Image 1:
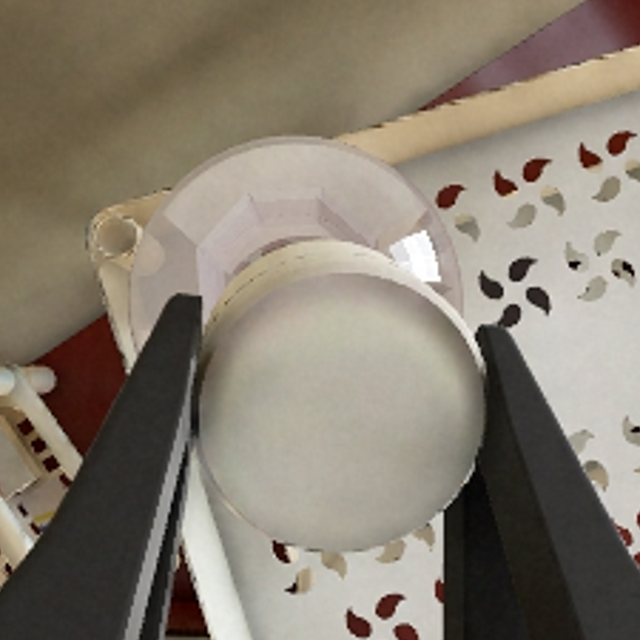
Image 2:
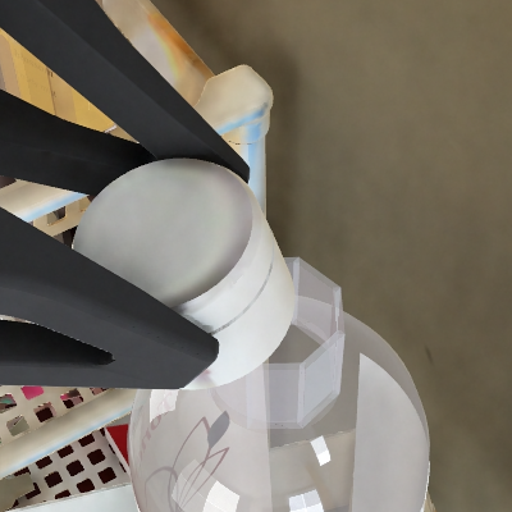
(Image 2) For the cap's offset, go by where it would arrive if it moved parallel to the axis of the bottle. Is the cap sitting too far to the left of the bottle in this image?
Yes

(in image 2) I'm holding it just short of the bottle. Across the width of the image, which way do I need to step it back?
To the right.

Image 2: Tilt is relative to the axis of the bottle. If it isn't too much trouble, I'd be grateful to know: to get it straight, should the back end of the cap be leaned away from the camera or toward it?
Away

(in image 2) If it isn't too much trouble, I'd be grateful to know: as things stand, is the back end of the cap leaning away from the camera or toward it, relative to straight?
Toward

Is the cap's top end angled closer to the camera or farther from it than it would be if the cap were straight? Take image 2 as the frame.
It's angled closer to the camera.

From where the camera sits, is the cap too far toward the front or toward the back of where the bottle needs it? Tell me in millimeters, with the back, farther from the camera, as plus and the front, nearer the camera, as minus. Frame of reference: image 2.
-4 mm

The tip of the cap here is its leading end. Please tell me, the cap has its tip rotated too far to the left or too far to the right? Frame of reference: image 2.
Too far to the right.

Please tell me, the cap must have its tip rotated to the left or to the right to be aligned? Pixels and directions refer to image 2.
To the left.

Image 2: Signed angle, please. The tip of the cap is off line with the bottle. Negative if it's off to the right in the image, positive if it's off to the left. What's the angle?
-13.0°
